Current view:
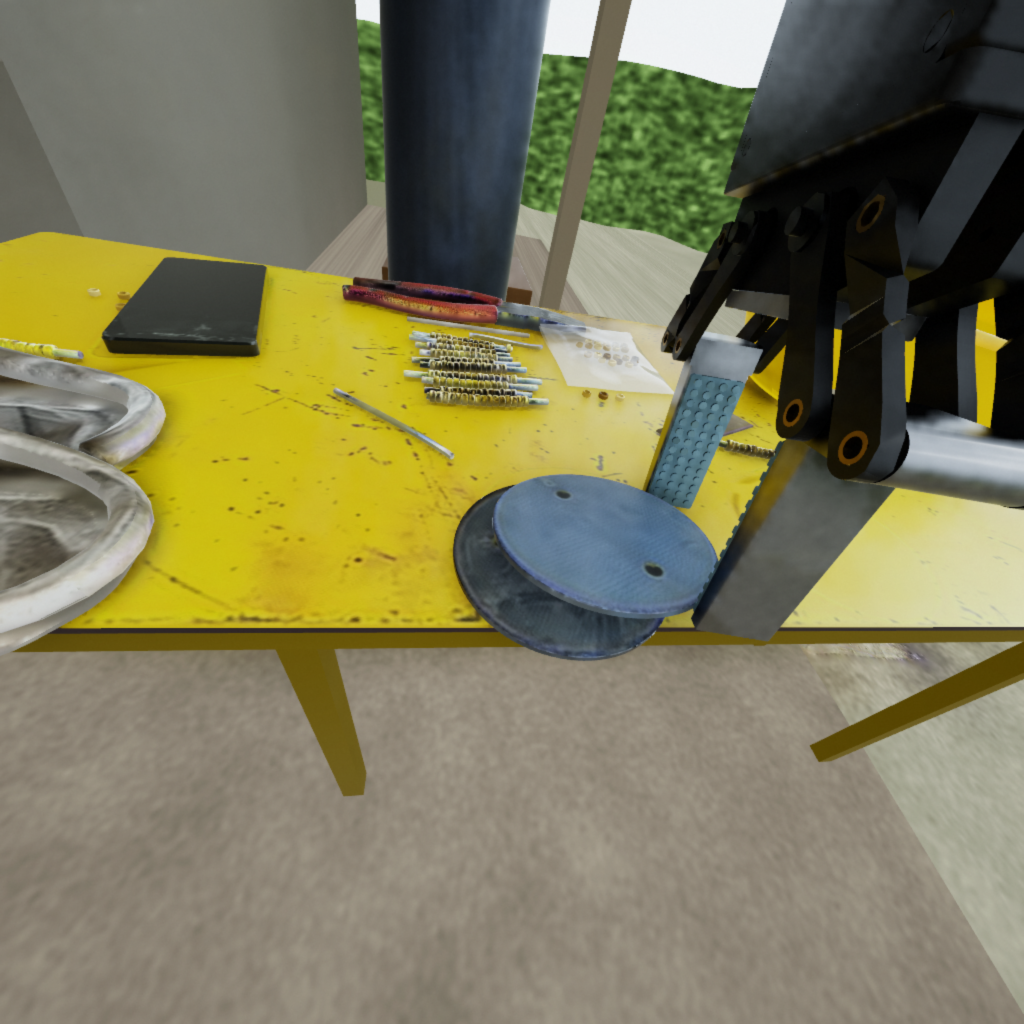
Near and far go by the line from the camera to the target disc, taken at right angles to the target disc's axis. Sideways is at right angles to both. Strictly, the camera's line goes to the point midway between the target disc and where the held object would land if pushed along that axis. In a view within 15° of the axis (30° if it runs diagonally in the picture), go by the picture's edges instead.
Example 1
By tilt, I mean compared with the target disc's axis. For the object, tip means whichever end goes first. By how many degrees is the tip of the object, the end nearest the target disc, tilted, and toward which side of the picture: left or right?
6° to the right
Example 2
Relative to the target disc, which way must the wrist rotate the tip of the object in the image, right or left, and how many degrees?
Left, 6 degrees
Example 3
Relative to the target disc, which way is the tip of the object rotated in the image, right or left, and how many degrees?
Right, 6 degrees
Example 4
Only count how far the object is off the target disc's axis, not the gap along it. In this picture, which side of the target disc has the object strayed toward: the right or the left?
It has strayed toward the right.
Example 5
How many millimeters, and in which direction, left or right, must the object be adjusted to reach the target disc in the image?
11 mm, left
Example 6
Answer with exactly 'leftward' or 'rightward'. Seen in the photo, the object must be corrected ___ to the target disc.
leftward
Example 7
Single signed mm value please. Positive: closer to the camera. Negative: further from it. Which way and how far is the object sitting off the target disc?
-10
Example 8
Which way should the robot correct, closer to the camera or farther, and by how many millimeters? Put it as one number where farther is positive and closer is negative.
-10 mm
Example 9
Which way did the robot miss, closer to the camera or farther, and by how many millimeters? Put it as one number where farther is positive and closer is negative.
+10 mm
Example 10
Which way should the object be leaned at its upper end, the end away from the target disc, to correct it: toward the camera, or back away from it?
Toward the camera
